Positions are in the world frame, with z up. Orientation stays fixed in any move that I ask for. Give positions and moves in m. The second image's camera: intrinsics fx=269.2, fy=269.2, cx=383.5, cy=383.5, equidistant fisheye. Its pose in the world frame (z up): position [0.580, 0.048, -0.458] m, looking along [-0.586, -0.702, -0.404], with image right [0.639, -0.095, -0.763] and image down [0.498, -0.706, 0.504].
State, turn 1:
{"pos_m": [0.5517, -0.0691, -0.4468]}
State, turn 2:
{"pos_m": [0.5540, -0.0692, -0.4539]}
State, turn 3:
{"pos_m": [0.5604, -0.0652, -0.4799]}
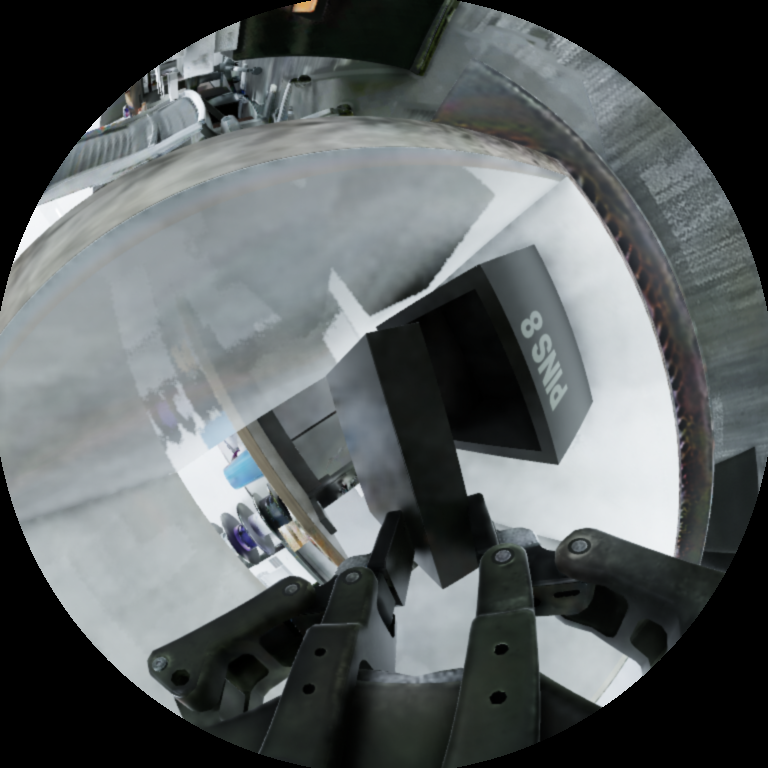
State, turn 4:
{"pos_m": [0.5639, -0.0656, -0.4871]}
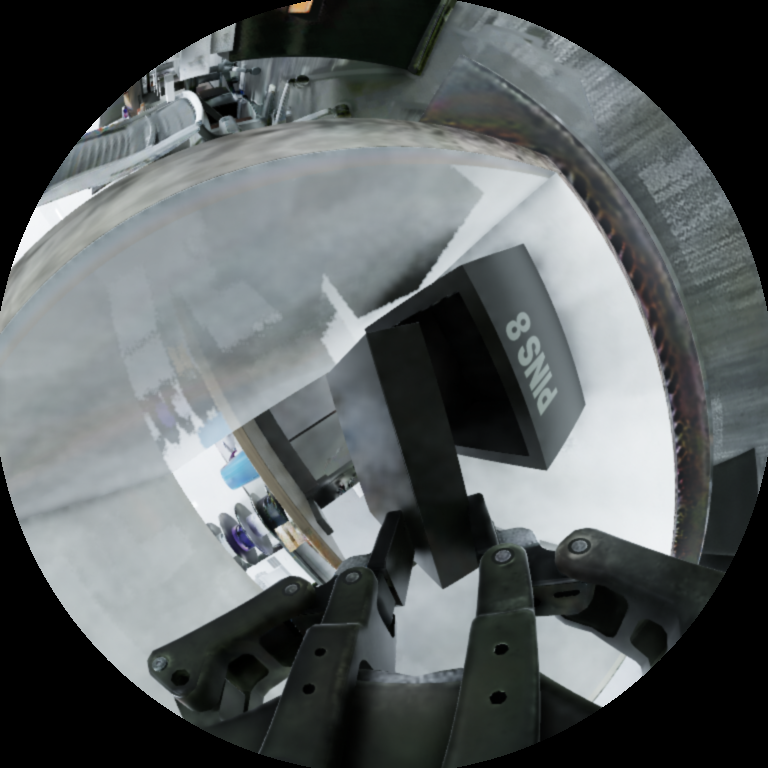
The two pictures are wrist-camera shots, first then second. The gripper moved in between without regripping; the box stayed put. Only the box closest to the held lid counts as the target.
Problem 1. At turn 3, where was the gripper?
[0.5604, -0.0652, -0.4799]

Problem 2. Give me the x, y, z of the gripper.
[0.5639, -0.0656, -0.4871]

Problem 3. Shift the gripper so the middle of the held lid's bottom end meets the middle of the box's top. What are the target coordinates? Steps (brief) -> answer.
Now at [0.5639, -0.0656, -0.4871]
Move by [-0.0051, 0.0126, -0.0360]
x: 0.5639 - 0.0051 = 0.5588
y: -0.0656 + 0.0126 = -0.0530
z: -0.4871 - 0.0360 = -0.5231
Final answer: [0.5588, -0.0530, -0.5231]
